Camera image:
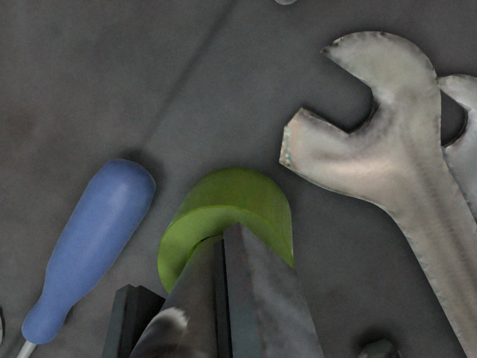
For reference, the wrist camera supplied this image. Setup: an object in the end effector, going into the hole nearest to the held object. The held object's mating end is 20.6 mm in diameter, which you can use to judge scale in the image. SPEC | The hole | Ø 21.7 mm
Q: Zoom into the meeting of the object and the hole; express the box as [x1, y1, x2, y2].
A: [110, 138, 330, 358]
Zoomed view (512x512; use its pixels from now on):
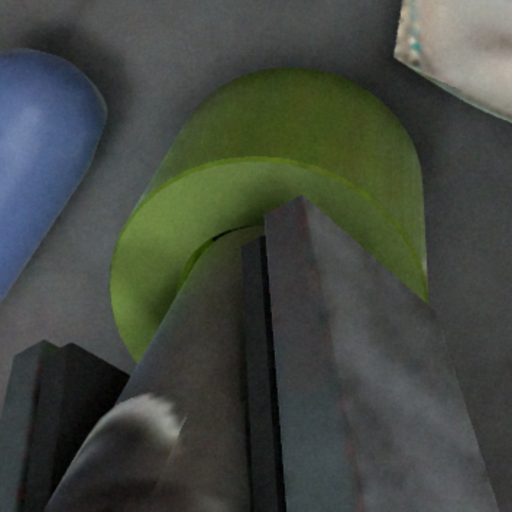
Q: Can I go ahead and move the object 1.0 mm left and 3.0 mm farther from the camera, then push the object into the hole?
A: No. Swing the object's tail end 5° right, pivoting on its leading end. Then make that move, and guide it straight in.
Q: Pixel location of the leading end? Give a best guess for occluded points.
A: [274, 306]
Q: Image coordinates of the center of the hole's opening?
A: [265, 306]
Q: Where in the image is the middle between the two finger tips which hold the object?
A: [227, 341]
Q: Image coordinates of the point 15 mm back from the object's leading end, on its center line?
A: [242, 388]
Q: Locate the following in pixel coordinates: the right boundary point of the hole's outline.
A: [354, 327]
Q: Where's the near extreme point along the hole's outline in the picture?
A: [283, 228]
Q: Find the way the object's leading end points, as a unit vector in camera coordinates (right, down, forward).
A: [0.18, -0.32, 0.93]
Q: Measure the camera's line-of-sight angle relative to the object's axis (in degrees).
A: 34
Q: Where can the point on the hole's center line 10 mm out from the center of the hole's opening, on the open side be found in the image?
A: [252, 358]
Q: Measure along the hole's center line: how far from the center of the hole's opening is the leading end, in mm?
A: 3.9 mm
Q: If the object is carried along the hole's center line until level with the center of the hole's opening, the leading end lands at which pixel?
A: [278, 287]
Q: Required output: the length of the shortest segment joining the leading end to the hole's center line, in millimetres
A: 3.2
